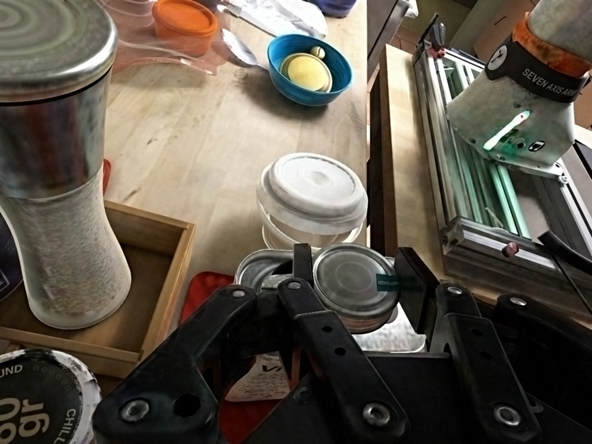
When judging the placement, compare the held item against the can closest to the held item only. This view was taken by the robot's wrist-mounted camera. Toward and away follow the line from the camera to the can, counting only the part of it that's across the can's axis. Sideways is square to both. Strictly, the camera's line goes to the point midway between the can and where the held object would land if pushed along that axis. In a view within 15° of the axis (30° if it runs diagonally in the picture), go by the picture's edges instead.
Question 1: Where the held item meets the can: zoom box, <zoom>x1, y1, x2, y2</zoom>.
<zoom>240, 190, 470, 420</zoom>
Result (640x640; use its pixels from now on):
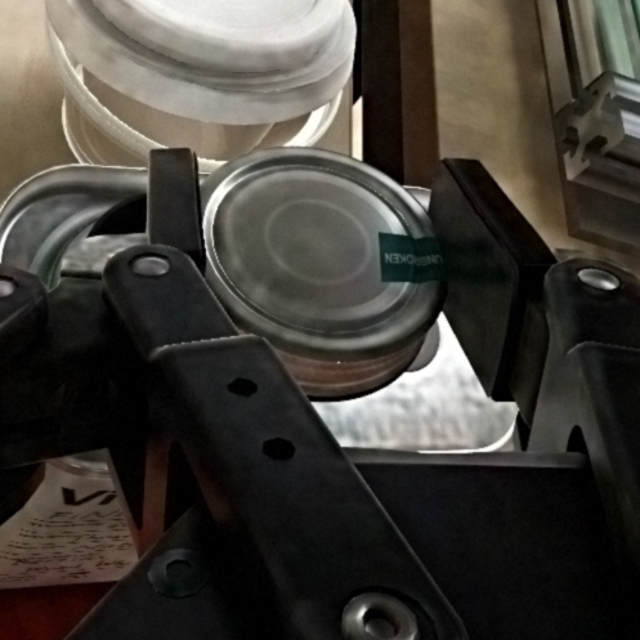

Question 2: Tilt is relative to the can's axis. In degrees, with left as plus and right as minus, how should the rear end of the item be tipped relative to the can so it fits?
-16°

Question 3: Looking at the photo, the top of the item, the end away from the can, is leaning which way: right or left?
left
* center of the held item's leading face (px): [301, 287]
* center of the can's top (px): [181, 285]
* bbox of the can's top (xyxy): [78, 192, 278, 389]
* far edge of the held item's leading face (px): [362, 216]
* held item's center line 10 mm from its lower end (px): [314, 250]
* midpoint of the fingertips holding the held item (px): [307, 205]
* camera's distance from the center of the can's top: 18.3 cm
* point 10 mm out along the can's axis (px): [200, 261]
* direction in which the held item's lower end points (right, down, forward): [-0.10, 0.73, 0.67]
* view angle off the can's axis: 32°
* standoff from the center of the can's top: 14.9 mm
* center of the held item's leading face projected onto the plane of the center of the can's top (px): [266, 321]
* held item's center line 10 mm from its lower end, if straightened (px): [328, 262]
